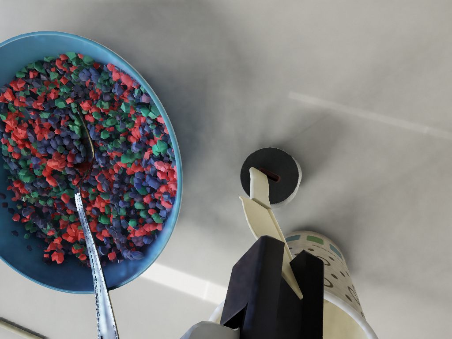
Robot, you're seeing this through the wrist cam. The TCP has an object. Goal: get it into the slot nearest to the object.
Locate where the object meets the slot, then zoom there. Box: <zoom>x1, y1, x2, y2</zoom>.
<zoom>230, 120, 330, 220</zoom>
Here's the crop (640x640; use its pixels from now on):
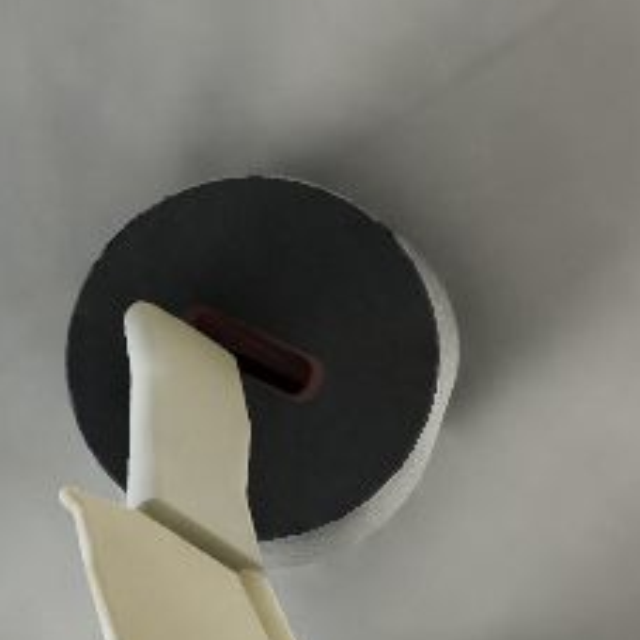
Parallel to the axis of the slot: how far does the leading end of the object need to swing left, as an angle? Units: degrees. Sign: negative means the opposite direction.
-7.9
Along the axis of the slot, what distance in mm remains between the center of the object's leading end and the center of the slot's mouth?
Hard to tell from nearly end-on: roughly 0 to 8 mm. A look from the side would settle it.
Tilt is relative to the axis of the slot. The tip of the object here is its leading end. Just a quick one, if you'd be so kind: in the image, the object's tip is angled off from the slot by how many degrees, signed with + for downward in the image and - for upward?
-24.4°
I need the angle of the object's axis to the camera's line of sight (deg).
11.5°
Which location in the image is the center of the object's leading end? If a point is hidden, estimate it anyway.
(179, 336)
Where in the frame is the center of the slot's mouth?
(249, 353)
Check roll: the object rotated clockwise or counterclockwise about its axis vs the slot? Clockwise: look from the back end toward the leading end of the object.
clockwise
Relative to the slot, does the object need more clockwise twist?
No.
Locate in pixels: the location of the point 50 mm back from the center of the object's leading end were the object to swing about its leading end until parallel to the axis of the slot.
(113, 190)
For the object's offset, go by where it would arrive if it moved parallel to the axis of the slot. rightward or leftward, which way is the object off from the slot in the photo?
leftward
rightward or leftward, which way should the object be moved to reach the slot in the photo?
rightward
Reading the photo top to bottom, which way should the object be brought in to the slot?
Toward the bottom
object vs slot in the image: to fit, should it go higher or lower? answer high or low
low
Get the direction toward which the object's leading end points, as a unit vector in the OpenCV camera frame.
[0.03, -0.18, 0.98]
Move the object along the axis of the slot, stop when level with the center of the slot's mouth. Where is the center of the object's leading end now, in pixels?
(181, 340)
